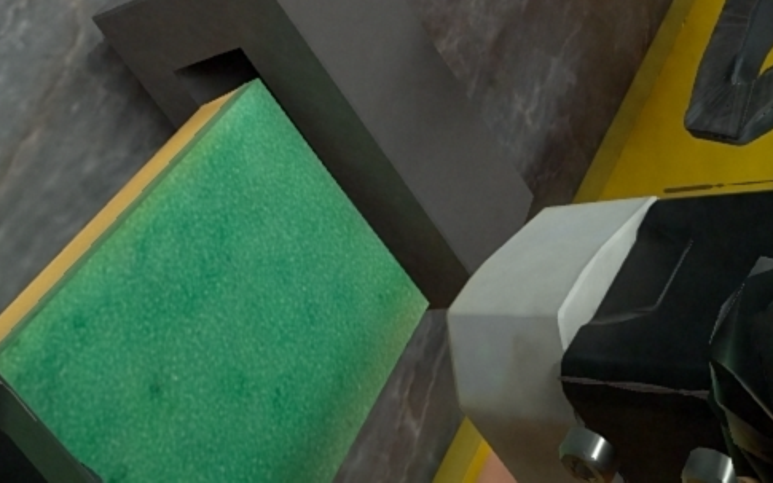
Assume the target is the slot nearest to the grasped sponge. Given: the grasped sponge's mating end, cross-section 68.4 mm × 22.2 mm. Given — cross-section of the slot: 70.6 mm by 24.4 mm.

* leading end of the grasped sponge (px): [315, 201]
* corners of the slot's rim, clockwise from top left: [171, 69], [240, 47], [400, 267], [326, 274]
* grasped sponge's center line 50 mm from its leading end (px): [197, 363]
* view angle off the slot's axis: 53°
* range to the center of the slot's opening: 24.4 cm
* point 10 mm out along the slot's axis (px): [268, 198]
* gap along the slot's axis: 4.7 mm
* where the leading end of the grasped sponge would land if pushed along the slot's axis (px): [323, 187]
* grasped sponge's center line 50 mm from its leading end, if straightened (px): [215, 377]
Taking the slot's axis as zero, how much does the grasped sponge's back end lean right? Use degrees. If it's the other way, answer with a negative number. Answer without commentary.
-5
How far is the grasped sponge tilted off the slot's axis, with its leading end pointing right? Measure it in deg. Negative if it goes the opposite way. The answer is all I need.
5
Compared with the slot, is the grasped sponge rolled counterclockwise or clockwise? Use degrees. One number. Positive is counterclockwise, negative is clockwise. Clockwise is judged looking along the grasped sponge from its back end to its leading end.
7
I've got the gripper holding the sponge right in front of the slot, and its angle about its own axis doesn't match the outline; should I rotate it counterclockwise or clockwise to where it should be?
Rotate it 7° clockwise.
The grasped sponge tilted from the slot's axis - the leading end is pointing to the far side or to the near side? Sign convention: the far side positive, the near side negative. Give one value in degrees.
0
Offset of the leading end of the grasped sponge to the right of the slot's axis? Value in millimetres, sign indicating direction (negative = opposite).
9.9
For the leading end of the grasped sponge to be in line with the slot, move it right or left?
left
